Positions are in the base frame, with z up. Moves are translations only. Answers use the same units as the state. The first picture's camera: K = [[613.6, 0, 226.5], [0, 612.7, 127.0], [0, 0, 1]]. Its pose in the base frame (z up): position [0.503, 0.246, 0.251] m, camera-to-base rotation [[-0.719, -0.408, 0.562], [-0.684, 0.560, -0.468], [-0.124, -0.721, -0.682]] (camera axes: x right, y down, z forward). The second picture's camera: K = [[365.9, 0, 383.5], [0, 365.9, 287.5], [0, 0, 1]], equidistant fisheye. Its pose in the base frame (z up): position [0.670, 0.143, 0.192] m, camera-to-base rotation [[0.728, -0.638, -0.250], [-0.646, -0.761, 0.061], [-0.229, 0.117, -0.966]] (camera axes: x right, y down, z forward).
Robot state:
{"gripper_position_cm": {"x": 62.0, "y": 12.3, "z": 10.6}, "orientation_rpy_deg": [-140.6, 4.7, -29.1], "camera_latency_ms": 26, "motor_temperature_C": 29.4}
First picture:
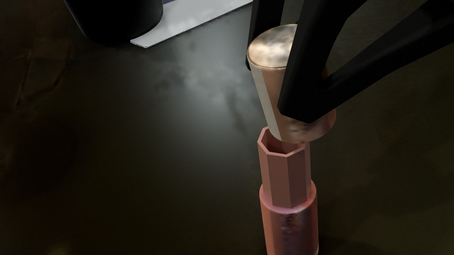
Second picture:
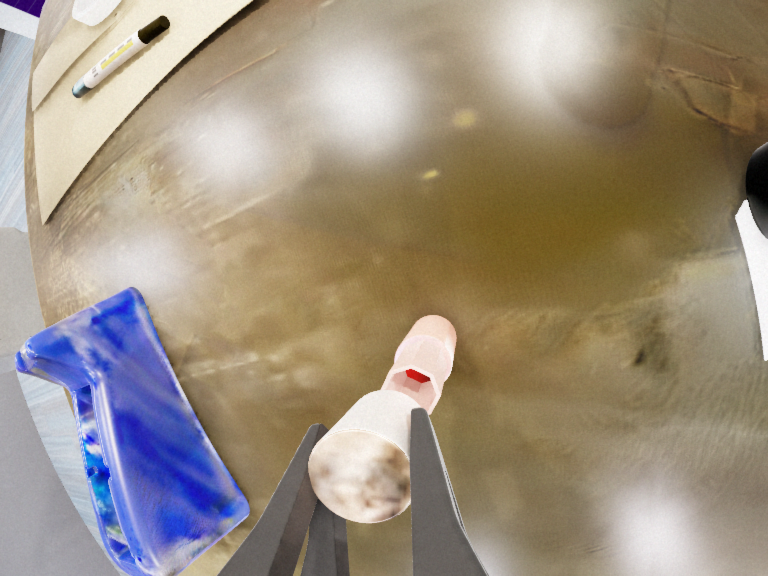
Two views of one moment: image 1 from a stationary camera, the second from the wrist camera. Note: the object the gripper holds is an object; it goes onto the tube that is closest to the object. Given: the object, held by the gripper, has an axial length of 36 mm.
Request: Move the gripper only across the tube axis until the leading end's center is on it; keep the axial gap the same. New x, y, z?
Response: {"x": 62.9, "y": 12.5, "z": 10.6}
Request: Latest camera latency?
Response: 26 ms
